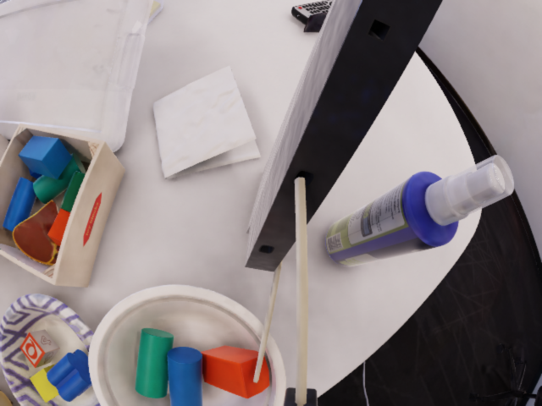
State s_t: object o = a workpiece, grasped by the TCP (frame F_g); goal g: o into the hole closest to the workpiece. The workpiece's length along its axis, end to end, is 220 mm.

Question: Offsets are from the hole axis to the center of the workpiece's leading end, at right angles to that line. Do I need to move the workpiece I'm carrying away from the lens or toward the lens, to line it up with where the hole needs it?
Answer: I need to move it away from the lens.
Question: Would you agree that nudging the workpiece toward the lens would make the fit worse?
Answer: Yes
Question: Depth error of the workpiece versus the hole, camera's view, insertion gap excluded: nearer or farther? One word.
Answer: nearer
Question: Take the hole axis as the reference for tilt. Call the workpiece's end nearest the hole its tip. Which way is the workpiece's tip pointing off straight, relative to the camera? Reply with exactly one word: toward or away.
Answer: toward
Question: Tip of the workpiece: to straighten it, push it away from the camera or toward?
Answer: Away
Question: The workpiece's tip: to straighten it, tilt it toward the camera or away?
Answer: Away, by 29°.
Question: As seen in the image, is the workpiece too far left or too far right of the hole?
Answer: Too far left
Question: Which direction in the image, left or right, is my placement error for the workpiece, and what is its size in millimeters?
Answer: Left, 2 mm
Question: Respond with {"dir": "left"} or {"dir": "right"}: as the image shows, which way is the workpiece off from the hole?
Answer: {"dir": "left"}
